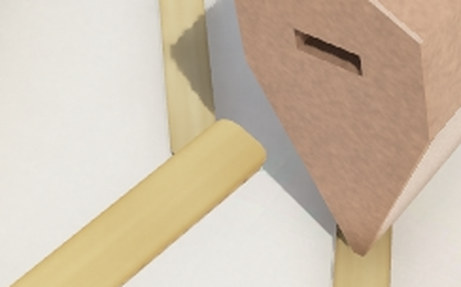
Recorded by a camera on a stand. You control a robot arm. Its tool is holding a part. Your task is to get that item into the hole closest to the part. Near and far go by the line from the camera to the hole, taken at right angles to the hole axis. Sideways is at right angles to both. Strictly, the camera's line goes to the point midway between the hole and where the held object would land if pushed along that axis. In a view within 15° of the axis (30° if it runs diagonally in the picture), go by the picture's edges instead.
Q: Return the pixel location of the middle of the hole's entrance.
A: (328,52)

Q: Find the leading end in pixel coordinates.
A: (247,137)

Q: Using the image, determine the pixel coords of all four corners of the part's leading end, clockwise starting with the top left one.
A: (227,114), (272,153), (268,160), (223,121)

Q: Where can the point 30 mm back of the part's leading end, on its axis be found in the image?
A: (111,249)

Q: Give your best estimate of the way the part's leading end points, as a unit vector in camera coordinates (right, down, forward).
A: [0.61, -0.51, 0.61]

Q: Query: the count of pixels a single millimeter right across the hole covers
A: 6.7

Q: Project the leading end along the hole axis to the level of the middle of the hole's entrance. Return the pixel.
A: (327,51)

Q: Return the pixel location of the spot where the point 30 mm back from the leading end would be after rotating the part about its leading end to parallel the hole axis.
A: (117,277)

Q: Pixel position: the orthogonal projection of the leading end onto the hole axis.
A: (248,137)

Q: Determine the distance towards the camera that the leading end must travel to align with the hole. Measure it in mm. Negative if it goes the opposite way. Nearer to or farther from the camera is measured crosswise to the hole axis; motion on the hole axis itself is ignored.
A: +0.1

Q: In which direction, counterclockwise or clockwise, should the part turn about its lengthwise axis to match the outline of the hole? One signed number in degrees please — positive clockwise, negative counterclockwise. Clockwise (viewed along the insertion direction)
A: -22

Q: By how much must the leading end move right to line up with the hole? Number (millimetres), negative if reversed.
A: +0.2

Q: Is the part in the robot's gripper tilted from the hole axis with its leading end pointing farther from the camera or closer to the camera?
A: farther

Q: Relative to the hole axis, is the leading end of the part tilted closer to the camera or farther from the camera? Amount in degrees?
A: farther, 8 deg
